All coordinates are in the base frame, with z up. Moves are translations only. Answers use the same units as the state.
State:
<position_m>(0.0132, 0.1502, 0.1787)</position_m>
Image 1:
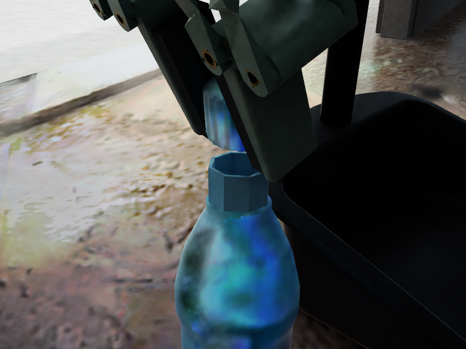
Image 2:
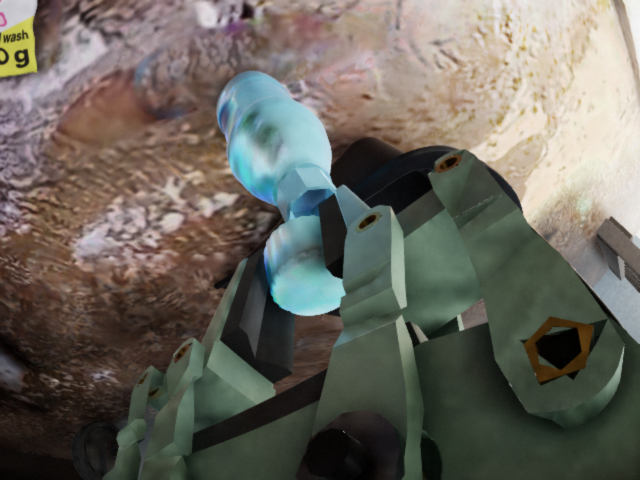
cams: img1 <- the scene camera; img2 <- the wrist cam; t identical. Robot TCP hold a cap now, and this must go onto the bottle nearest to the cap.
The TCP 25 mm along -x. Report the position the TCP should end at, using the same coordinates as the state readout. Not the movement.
(-0.0118, 0.1502, 0.1787)

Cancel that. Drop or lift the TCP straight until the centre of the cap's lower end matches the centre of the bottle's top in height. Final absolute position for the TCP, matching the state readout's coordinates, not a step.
(0.0132, 0.1502, 0.1602)
